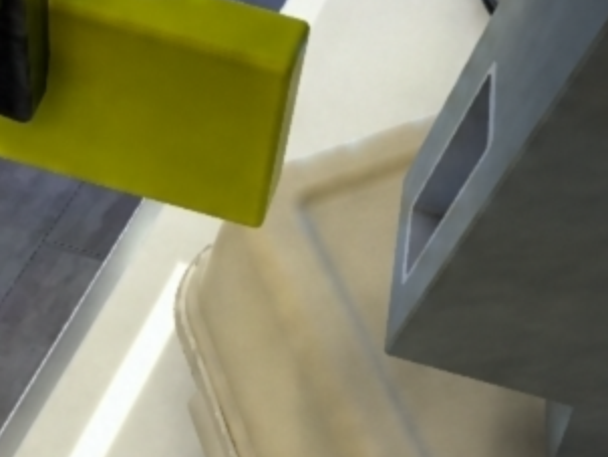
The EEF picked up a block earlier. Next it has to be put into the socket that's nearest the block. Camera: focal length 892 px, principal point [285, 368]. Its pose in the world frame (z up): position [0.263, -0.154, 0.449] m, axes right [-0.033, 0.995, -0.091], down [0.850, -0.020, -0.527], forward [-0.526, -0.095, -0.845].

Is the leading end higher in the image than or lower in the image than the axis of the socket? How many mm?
Lower, 0.1 mm
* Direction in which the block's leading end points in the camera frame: [0.96, 0.27, -0.02]
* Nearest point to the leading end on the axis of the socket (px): [284, 130]
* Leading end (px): [285, 131]

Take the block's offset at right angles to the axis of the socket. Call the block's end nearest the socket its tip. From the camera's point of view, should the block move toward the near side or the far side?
Toward the far side.

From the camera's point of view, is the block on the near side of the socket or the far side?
The near side.
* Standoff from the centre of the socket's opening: 26.5 mm

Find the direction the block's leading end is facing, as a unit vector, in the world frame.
[0.21, 0.95, -0.22]
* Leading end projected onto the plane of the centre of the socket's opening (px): [451, 182]
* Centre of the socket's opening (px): [445, 180]

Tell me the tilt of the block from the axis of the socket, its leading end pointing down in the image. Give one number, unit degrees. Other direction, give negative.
-1.5

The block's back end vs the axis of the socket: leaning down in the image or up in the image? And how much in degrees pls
Down, 1.5 degrees

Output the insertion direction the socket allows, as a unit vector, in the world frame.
[0.12, 0.93, -0.34]

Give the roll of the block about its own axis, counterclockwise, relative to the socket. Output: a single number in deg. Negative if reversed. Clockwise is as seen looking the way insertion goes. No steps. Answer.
+7.5

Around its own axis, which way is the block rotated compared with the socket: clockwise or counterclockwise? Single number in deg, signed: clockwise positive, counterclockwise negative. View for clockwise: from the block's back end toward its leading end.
-7.5
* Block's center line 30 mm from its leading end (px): [92, 77]

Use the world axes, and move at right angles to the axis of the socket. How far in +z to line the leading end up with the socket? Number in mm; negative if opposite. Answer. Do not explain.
-2.7

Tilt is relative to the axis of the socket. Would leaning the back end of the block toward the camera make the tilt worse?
No

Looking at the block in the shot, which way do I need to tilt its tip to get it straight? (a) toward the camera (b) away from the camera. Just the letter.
b
